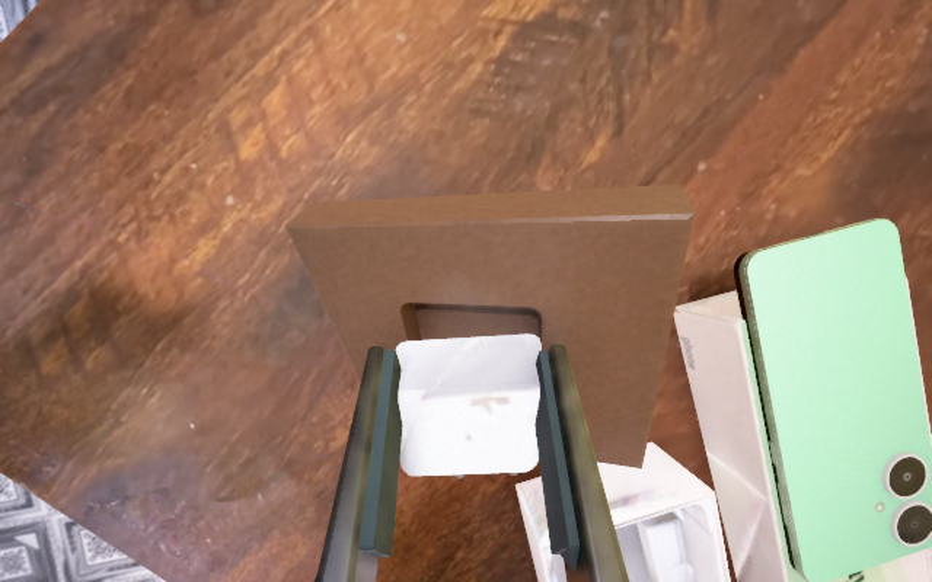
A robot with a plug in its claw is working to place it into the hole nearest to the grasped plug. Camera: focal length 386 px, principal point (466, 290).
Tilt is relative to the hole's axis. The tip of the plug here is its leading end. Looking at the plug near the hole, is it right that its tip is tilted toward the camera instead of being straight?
No
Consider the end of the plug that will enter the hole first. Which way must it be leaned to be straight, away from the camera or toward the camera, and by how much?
Toward the camera, 3.5°
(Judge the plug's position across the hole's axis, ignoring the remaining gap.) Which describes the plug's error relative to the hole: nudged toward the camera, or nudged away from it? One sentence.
It's nudged away from the camera.
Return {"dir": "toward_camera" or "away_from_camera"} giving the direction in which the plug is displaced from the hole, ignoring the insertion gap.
{"dir": "away_from_camera"}
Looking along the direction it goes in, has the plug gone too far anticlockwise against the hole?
No
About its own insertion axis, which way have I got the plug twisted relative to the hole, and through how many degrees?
Clockwise, through 3.9 degrees.
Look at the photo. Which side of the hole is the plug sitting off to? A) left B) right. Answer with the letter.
B
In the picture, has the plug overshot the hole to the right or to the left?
It has overshot to the right.
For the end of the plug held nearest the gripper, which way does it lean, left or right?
right
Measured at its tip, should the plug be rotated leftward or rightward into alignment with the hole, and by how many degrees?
Rightward, 13.5°
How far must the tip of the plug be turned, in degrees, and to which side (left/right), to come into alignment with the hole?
13.5 degrees, right
